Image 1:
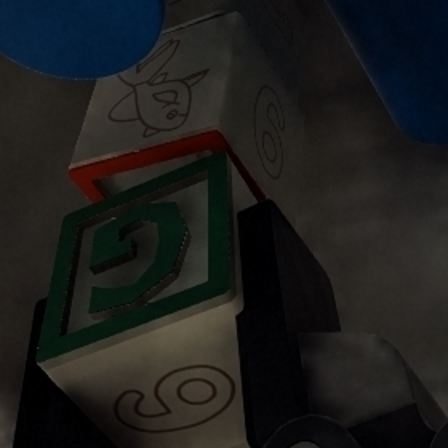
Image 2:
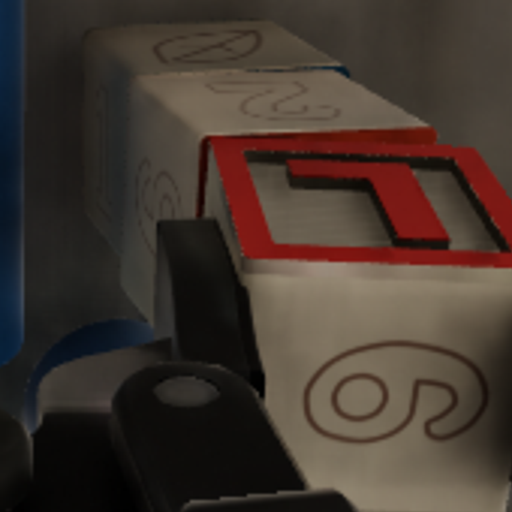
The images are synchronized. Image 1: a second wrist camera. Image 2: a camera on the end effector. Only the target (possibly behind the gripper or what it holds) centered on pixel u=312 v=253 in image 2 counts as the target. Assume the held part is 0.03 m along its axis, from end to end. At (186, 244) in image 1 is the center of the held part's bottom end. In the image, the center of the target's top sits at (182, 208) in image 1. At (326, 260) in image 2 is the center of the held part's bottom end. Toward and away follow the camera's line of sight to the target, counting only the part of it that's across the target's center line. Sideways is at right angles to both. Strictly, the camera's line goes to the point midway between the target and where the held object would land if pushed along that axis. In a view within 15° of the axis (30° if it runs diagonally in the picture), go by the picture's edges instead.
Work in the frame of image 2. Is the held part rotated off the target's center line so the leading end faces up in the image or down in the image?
up
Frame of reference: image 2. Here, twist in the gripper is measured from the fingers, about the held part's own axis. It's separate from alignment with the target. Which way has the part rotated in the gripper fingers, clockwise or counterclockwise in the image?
Clockwise
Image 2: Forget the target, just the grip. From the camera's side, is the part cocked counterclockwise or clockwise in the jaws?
clockwise
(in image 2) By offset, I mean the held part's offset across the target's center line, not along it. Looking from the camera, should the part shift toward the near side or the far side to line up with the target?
Far side
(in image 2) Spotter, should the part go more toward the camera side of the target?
No
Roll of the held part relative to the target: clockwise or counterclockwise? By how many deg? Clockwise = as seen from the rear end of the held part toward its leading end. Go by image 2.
0 degrees
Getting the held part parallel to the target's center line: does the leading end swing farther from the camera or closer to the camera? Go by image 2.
closer
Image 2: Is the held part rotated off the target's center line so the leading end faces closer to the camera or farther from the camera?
farther
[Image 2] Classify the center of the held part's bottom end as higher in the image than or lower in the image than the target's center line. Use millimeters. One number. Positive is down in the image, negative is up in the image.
0
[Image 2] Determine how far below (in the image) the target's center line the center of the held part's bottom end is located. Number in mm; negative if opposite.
0
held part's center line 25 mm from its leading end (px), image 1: (184, 367)
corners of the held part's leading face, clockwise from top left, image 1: (63, 215), (226, 148), (304, 272), (152, 329)
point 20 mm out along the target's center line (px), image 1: (162, 311)
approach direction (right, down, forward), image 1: [0.12, -0.68, 0.73]
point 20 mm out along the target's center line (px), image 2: (383, 318)
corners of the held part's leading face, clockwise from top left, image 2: (209, 135), (474, 145), (435, 377), (187, 369)
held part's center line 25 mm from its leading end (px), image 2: (368, 375)
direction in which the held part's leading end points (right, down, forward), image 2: [-0.01, -0.42, 0.91]
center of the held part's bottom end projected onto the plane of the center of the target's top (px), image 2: (304, 241)
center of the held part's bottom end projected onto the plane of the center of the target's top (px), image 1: (192, 213)
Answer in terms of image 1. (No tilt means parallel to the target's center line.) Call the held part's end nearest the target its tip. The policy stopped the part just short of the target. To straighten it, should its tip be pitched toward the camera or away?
Its tip should be pitched toward the camera.
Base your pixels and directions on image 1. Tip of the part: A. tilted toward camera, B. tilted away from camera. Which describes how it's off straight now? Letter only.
B
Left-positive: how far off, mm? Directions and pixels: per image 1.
-2 mm
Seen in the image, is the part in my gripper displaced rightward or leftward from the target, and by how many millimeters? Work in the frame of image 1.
Rightward, 2 mm
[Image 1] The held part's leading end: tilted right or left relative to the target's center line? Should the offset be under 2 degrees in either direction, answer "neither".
left
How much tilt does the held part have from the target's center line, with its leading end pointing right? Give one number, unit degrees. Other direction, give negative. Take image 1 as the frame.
-6
